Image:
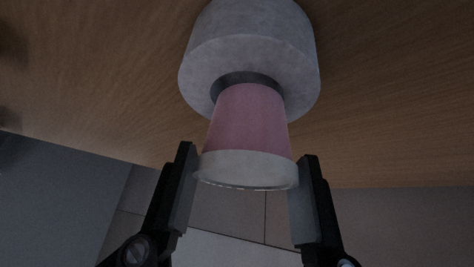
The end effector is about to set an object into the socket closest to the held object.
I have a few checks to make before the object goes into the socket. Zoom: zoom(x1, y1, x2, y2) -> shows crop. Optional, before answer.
zoom(170, 0, 350, 180)
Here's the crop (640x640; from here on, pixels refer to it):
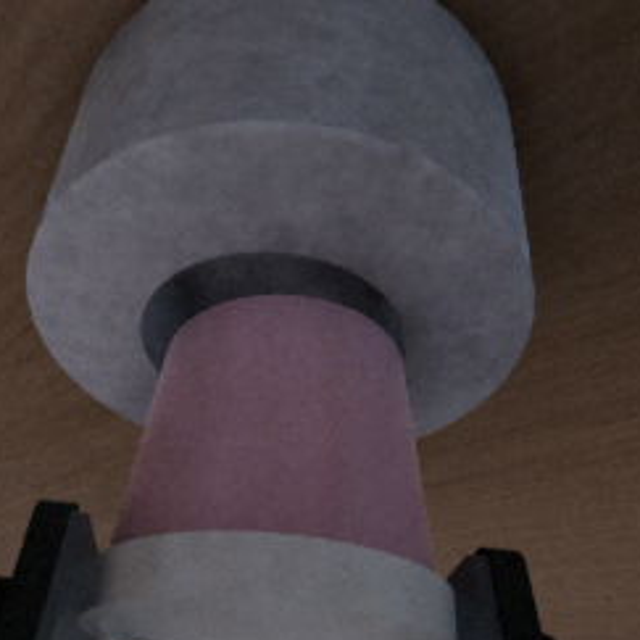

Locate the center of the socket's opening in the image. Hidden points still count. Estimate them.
x=270, y=352

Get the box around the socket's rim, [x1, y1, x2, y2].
[140, 252, 406, 420]

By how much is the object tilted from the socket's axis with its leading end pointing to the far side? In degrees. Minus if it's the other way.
0.3

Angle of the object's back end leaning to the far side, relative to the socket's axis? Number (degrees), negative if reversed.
-0.3

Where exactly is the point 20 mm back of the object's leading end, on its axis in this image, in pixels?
x=275, y=471

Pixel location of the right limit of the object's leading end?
x=400, y=385

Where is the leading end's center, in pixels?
x=282, y=376

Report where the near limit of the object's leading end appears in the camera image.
x=291, y=294

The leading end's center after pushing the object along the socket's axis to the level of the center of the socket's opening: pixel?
x=284, y=356

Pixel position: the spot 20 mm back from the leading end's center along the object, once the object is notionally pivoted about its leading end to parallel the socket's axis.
x=274, y=471
